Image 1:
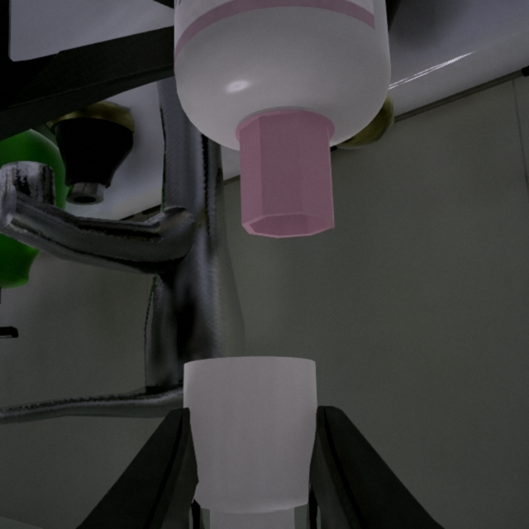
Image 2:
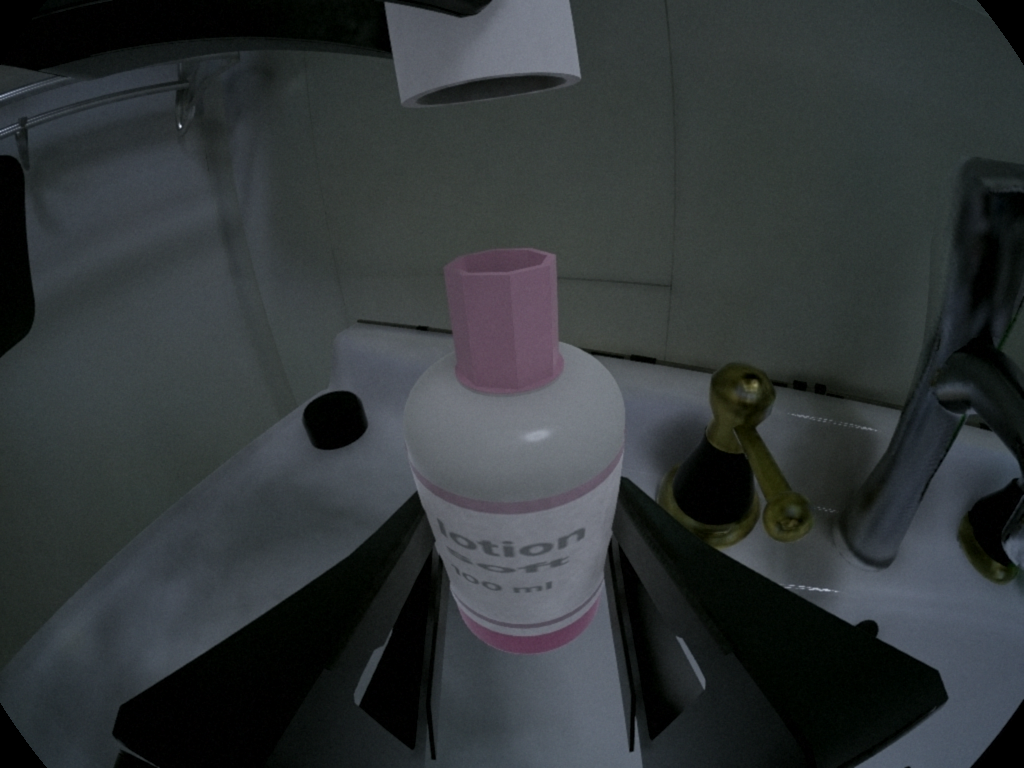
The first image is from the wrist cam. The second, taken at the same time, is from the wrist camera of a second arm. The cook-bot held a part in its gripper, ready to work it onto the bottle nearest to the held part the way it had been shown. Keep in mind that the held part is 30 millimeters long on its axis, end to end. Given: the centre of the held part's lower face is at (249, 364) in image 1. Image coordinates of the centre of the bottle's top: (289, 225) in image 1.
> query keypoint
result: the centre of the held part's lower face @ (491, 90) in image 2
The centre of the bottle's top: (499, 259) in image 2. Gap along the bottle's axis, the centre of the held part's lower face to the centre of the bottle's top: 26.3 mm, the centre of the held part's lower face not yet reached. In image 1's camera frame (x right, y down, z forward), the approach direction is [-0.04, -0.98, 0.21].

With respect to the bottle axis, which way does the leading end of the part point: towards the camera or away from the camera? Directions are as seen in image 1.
away

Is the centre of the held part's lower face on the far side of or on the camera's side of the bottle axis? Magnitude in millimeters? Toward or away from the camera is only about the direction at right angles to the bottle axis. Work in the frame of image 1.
camera's side, 2 mm

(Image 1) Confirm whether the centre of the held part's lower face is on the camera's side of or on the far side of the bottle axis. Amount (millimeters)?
camera's side, 2 mm
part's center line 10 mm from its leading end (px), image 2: (480, 23)
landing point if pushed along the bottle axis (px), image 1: (245, 224)
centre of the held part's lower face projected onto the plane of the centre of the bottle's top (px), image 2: (506, 273)
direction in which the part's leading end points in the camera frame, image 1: [-0.02, -0.96, 0.28]
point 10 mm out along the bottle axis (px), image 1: (291, 276)
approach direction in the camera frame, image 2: [0.08, 0.86, 0.51]

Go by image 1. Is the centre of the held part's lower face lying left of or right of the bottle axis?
left
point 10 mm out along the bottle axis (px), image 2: (494, 199)
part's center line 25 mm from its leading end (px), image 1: (252, 513)

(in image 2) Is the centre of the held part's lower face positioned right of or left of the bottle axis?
right

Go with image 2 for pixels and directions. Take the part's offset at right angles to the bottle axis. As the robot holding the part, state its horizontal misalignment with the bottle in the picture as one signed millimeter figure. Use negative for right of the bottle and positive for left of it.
-1 mm
